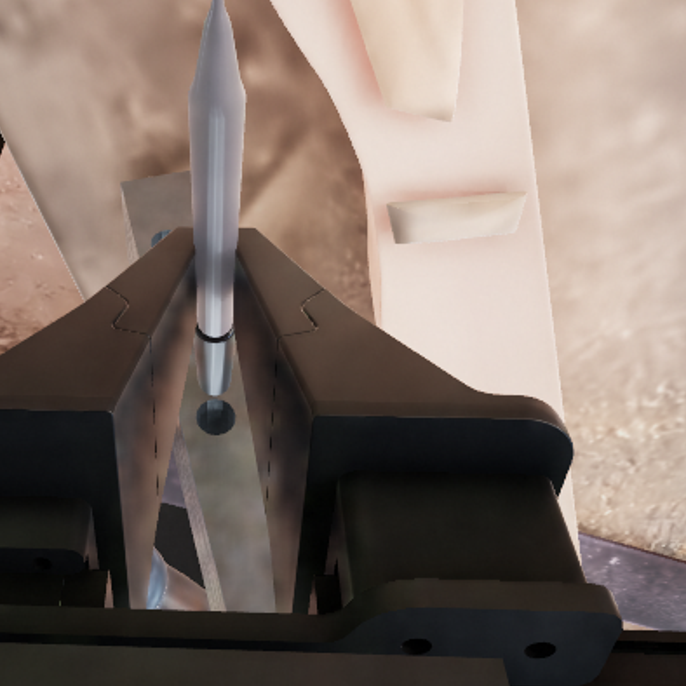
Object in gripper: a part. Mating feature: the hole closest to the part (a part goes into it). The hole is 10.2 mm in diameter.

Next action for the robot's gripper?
Swing the part's back end 13 deg farther from the camera, pivoting on its leading end. Shift the part 0.7 mm right and 5.7 mm closer to the camera. Then push it straight in.
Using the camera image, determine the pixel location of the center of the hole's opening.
(215,417)
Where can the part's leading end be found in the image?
(214,381)
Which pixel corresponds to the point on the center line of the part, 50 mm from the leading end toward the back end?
(215,309)
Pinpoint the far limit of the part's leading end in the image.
(215,365)
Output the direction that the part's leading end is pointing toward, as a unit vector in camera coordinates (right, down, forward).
[0.03, 0.44, 0.90]
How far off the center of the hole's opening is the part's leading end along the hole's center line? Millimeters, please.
8.3 mm
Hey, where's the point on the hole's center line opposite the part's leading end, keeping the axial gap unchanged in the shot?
(216,401)
